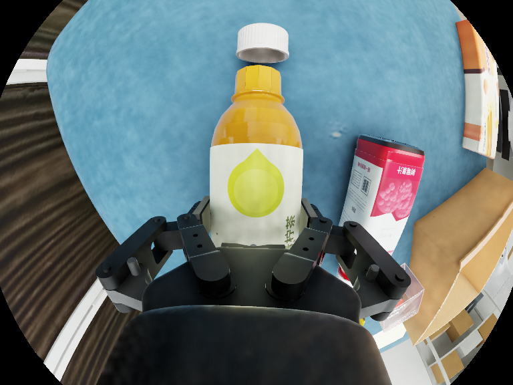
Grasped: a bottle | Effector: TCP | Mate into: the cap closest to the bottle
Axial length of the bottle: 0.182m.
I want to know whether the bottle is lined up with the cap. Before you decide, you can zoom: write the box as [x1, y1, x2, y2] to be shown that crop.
[150, 0, 360, 210]
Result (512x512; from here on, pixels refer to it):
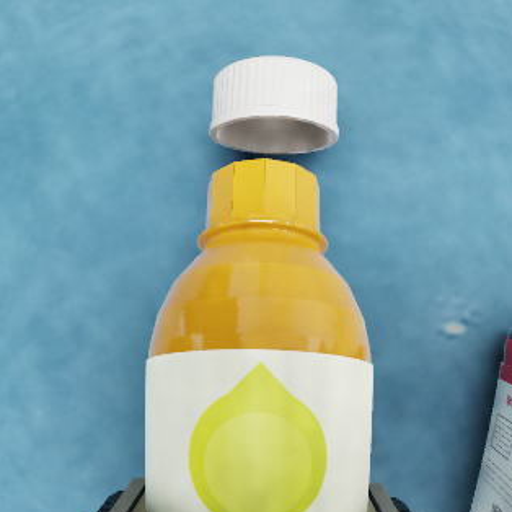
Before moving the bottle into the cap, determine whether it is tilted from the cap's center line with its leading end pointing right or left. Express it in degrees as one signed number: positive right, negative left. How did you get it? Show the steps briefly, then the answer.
Leading end at [263, 185]
50 mm back along its center line: [260, 333]
If it were straight, that would be at [260, 334]
The difference has a component of 1.0 px right
At about 3.18 px/mm, that's 1.0 / 3.18 = 0.3 mm
Its back end leans asin(0.3 / 50) = 0° that way
Answer: 0
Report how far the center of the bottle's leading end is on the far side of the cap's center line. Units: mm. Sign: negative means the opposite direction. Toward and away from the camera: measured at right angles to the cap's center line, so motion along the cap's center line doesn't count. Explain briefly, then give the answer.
Leading end at [263, 185], cap at [273, 137]
Gap along the axis ≈ 17.6 mm
Pushed straight in, it lands at [265, 136]
Its miss has a component of 0.1 px towards the camera
Scale that way ≈ 0.93 px/mm
Offset = 0.1 / 0.93 = 0.1 mm
Answer: -0.1
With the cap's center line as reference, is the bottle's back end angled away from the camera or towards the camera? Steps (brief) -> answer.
If it were straight, the bottle would be seen about 77° from end-on
It's seen about 62° from end-on
Its back end leans 77 - 62 = 15° towards the camera, so its leading end points away from the camera
Answer: towards
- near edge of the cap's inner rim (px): [274, 117]
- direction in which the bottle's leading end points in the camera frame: [0.02, -0.99, -0.13]
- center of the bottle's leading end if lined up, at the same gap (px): [272, 186]
